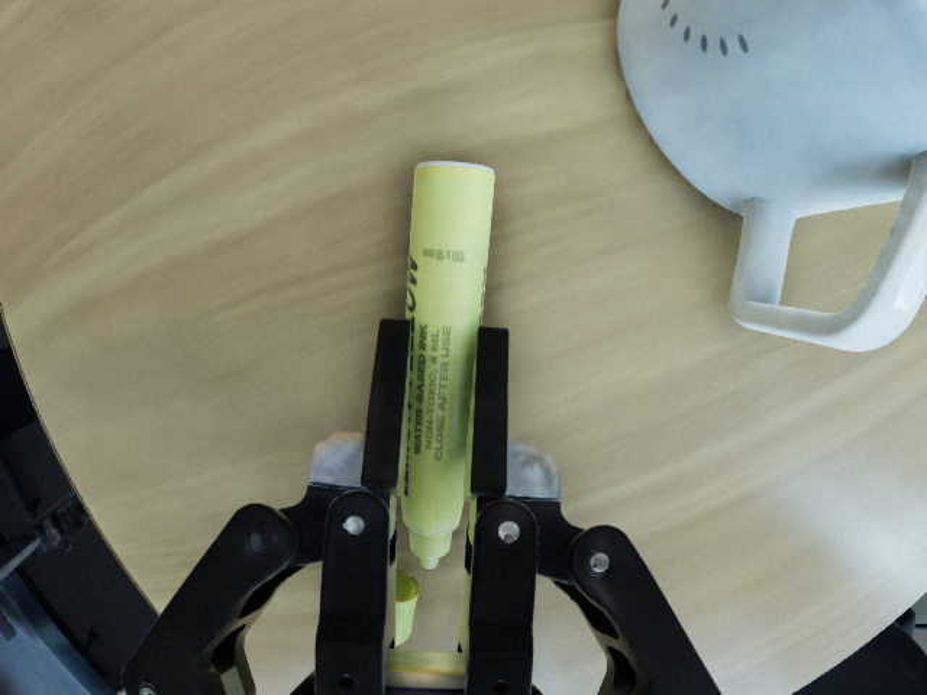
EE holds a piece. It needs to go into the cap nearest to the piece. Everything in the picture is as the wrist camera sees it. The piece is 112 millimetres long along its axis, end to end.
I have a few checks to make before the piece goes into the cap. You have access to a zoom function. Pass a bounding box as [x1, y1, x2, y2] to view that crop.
[330, 480, 520, 670]
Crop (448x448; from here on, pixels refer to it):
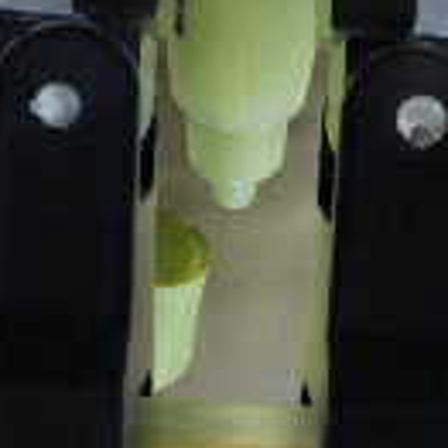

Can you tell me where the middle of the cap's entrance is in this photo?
[153, 244]

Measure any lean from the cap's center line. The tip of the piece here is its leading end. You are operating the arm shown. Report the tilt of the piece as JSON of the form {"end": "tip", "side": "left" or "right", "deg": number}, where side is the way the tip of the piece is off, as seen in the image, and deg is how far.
{"end": "tip", "side": "right", "deg": 11}

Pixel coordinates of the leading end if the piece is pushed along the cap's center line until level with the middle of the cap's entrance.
[213, 264]

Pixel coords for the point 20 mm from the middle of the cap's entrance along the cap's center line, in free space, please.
[183, 135]

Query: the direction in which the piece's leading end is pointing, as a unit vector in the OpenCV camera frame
[-0.08, 0.97, 0.25]

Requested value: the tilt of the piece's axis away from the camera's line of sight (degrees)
47 deg

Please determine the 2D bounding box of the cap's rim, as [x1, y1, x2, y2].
[106, 213, 200, 278]

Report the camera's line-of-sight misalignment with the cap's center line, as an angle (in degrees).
46 deg

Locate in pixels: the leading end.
[232, 206]
